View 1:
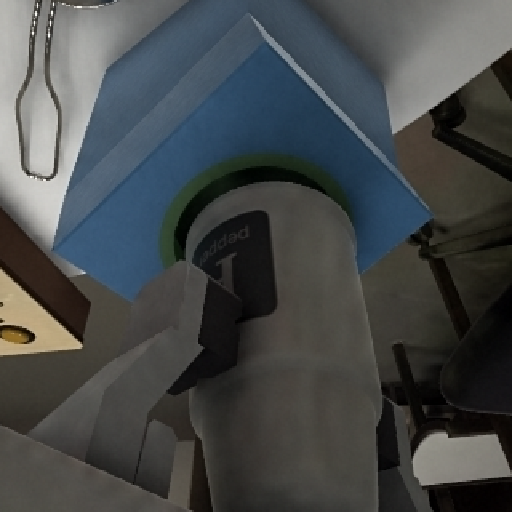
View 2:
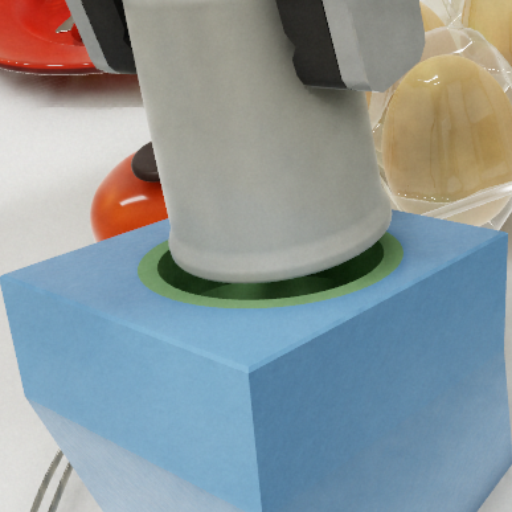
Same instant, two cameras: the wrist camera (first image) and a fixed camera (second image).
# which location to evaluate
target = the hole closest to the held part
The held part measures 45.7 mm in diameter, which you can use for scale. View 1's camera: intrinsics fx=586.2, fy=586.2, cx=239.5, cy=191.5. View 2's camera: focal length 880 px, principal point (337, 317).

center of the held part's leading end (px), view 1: (270, 249)
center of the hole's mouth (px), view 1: (258, 241)
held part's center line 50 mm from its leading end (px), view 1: (286, 414)
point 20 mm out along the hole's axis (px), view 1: (271, 286)
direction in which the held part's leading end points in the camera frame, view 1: [-0.02, -0.59, 0.81]
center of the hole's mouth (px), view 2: (271, 255)
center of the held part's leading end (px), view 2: (281, 230)
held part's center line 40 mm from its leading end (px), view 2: (242, 32)
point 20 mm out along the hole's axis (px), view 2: (263, 160)
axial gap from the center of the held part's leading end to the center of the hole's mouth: 5 mm
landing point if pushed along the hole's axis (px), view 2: (283, 253)
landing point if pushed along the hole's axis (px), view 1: (267, 238)

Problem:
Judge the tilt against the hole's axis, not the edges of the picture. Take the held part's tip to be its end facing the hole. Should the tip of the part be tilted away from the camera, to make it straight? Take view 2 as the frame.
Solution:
No

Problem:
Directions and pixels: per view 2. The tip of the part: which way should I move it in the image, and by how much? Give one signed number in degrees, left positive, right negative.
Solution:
6°

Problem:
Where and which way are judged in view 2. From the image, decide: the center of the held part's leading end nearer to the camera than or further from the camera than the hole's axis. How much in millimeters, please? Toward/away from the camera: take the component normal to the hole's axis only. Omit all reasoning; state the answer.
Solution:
further, 1 mm

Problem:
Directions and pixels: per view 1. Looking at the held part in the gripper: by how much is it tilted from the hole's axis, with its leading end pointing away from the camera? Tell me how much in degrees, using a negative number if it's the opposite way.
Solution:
-4
